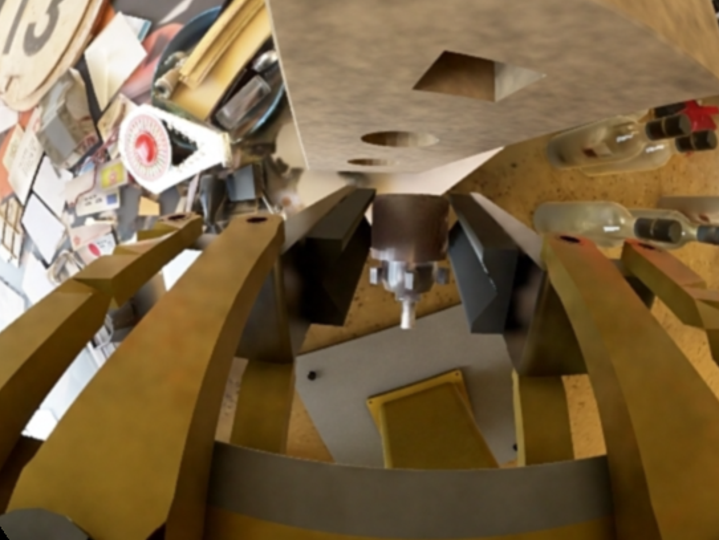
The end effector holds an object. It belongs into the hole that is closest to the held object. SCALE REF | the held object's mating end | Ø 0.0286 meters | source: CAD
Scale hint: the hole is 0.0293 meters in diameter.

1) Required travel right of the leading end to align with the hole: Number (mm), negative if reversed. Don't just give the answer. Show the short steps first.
Leading end at [411, 195], hole at [399, 139]
Gap along the axis ≈ 21.4 mm
Pushed straight in, it lands at [412, 140]
Its miss has a component of 13.0 px right
Scale that way ≈ 2.65 px/mm
Offset = 13.0 / 2.65 = 4.9 mm
Answer: -4.9
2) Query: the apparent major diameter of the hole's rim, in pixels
78 px
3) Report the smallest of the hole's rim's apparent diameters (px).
16 px
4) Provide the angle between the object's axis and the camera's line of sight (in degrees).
86 degrees
